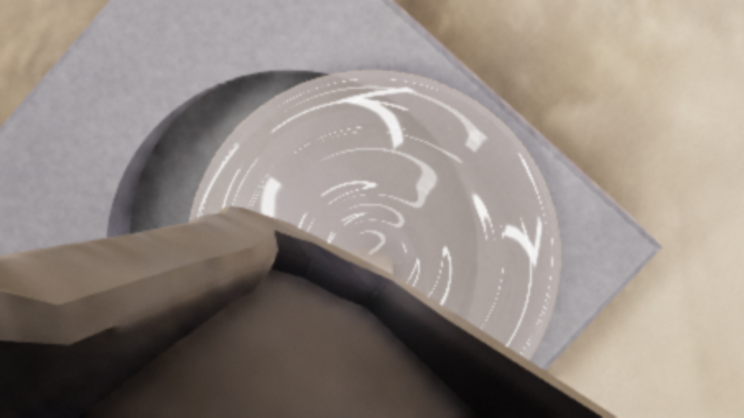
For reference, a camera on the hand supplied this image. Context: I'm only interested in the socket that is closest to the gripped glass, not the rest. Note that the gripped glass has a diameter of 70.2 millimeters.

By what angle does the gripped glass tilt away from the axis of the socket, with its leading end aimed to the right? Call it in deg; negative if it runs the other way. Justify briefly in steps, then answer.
Leading end at (373, 255)
10 mm back along its center line: (369, 266)
If it were straight, that would be at (370, 266)
The difference has a component of 0.9 px to the left
At about 5.53 px/mm, that's 0.9 / 5.53 = 0.2 mm
Its back end leans asin(0.2 / 10) = 1° that way, so its leading end points to the right
=> 1

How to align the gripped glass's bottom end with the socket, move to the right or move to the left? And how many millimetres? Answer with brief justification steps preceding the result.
Leading end at (373, 255), socket at (290, 256)
Gap along the axis ≈ 3.0 mm
Pushed straight in, it lands at (373, 252)
Its miss has a component of 83.1 px to the right
Scale that way ≈ 5.2 px/mm
Offset = 83.1 / 5.2 = 16.0 mm
=> left, 16.0 mm

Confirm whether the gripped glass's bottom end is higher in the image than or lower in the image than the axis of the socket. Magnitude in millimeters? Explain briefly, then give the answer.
Leading end at (373, 255), socket at (290, 256)
Gap along the axis ≈ 3.0 mm
Pushed straight in, it lands at (373, 252)
Its miss has a component of 5.1 px toward the top of the picture
Scale that way ≈ 5.14 px/mm
Offset = 5.1 / 5.14 = 1.0 mm
=> higher, 1.0 mm
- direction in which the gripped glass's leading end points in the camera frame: [0.06, -0.09, 0.99]
